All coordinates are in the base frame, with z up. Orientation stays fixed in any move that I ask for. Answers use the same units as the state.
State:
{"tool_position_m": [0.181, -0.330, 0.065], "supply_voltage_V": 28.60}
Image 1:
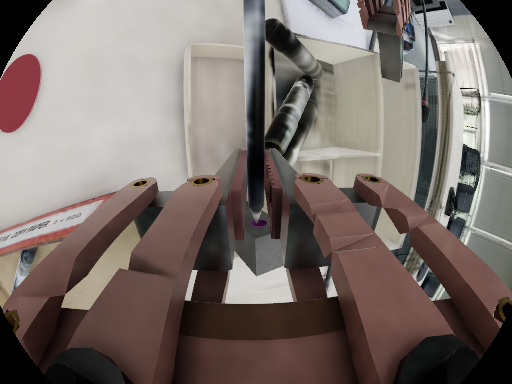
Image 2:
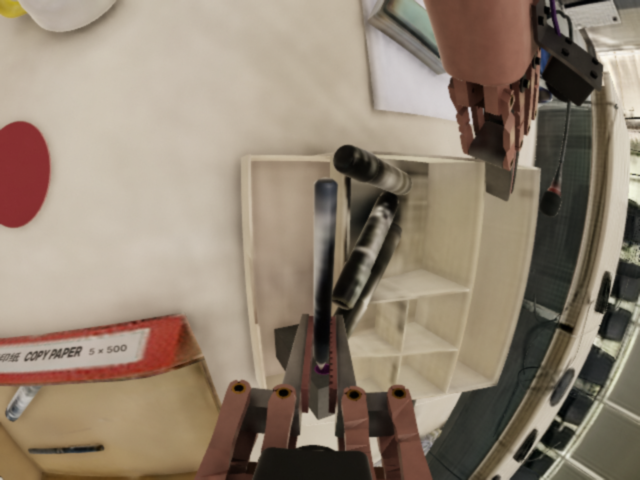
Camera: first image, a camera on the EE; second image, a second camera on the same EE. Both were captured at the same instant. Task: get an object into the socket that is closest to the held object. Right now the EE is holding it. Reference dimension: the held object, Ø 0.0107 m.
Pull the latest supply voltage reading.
28.60 V
